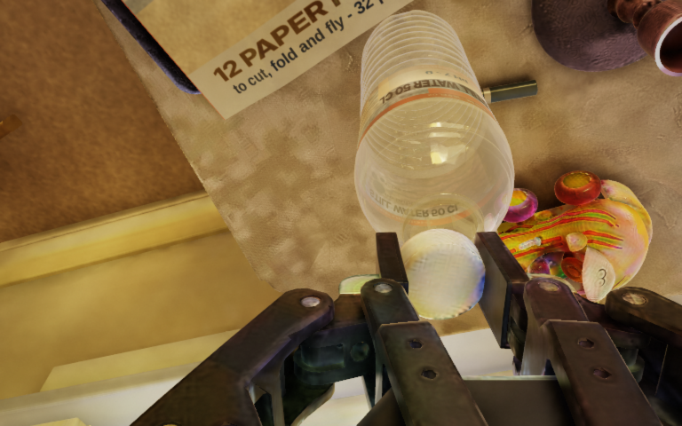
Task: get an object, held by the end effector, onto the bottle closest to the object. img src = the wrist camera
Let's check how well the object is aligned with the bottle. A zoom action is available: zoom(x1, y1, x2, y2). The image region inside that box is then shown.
zoom(360, 170, 540, 350)
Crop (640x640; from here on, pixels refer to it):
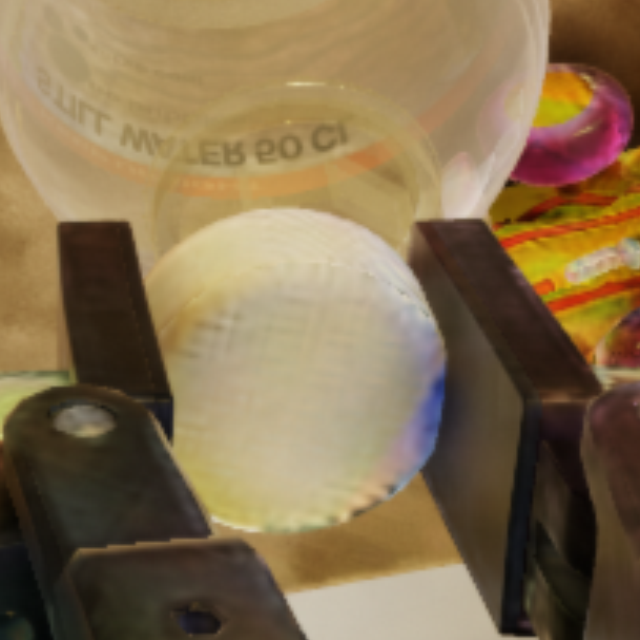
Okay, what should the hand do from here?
Tilt the object's back end 5° left and 12° away from the camera, pivoting on its leading end. Move the object 3.9 mm right. Then push it straight on.
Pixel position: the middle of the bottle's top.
(306, 293)
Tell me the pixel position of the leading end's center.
(273, 346)
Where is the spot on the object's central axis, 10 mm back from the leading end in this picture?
(292, 403)
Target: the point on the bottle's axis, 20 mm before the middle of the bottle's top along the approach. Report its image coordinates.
(334, 446)
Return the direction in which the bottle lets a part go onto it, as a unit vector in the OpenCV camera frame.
[0.04, -0.61, 0.79]
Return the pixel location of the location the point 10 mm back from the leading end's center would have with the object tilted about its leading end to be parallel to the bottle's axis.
(285, 423)
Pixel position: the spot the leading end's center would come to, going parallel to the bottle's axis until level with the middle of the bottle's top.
(266, 300)
